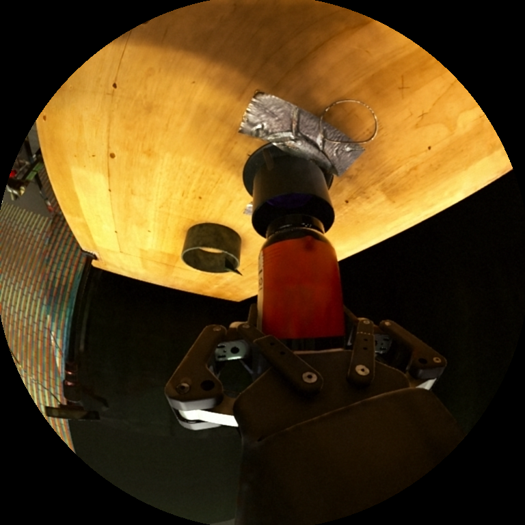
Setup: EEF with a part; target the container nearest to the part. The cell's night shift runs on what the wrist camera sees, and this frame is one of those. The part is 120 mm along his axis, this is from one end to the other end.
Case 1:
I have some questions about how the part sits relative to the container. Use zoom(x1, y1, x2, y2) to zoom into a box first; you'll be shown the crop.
zoom(180, 100, 430, 350)
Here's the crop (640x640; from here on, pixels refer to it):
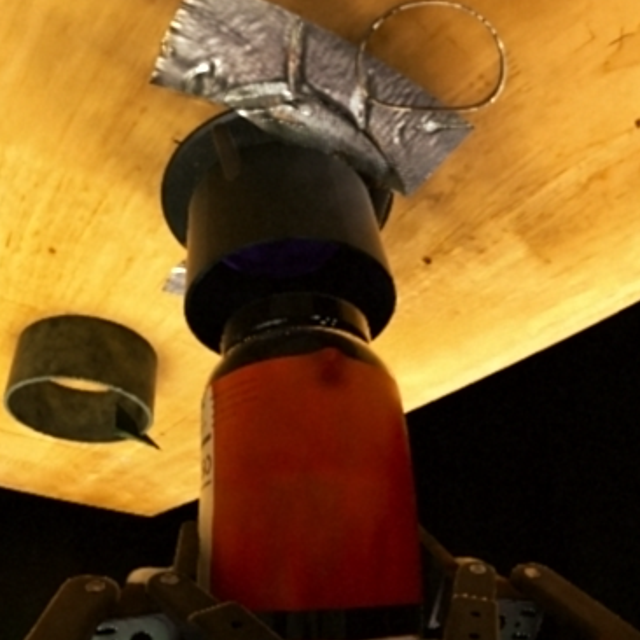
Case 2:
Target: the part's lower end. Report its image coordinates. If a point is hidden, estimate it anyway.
(295, 337)
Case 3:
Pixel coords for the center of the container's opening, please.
(291, 314)
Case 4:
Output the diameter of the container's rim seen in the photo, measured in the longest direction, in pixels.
203
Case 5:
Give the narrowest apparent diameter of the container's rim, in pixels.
126
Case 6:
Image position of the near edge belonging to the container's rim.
(283, 240)
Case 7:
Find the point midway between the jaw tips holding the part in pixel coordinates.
(298, 539)
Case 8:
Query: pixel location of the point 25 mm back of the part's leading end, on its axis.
(299, 396)
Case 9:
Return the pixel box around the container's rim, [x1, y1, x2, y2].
[188, 240, 391, 367]
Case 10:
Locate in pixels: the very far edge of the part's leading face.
(298, 373)
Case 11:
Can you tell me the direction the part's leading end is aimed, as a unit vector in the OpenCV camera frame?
[0.02, -0.91, 0.41]
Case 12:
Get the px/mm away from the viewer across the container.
1.6
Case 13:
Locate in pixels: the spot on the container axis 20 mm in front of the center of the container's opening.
(295, 360)
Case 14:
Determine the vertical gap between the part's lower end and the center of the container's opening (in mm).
3.9
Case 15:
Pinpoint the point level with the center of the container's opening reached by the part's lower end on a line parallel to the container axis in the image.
(294, 329)
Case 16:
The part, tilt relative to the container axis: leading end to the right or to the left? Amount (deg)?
0°
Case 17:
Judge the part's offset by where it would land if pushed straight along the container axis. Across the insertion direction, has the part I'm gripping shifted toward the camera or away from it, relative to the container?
It has shifted away from the camera.
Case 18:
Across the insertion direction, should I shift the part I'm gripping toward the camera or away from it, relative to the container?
I should shift it toward the camera.
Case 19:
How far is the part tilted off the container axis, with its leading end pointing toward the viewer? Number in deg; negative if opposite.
1
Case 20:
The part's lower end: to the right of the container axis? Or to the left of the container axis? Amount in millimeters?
0.6 mm right
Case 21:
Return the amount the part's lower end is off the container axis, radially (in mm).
9.8
